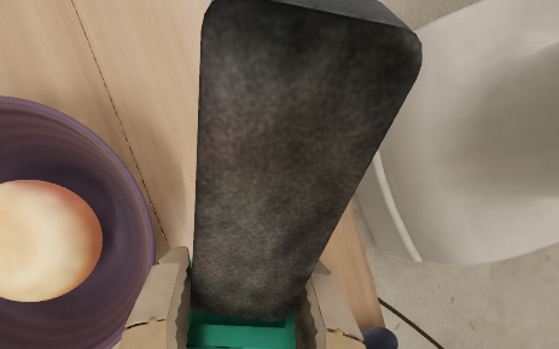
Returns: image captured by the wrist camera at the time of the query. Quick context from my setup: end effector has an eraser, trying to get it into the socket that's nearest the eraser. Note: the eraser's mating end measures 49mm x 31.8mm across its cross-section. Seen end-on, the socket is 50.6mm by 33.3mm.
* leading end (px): [238, 292]
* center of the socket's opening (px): [237, 300]
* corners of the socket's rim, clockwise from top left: [194, 276], [280, 280], [286, 328], [185, 323]
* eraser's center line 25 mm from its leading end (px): [245, 265]
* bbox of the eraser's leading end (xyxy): [194, 264, 278, 323]
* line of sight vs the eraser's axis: 32 deg
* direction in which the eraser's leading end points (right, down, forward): [-0.15, 0.65, 0.75]
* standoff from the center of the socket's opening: 4.5 mm
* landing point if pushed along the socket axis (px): [238, 298]
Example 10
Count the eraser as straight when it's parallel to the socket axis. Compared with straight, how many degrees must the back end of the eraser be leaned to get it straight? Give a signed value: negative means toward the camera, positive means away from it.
+10°
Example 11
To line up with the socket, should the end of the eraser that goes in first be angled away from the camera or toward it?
toward
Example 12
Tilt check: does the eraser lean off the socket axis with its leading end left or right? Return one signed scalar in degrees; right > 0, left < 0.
-5
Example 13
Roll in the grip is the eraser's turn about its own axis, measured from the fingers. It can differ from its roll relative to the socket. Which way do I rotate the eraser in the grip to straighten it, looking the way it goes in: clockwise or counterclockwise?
counterclockwise
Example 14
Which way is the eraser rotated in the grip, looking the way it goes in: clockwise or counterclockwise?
clockwise
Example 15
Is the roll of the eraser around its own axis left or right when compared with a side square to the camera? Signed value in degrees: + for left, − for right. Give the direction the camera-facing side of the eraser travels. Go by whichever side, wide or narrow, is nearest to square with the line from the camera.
-9
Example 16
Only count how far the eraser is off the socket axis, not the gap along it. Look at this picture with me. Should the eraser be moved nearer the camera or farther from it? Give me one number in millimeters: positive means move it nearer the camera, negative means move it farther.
+1.6 mm
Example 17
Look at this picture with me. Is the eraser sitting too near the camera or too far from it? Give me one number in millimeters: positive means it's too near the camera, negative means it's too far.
-1.6 mm
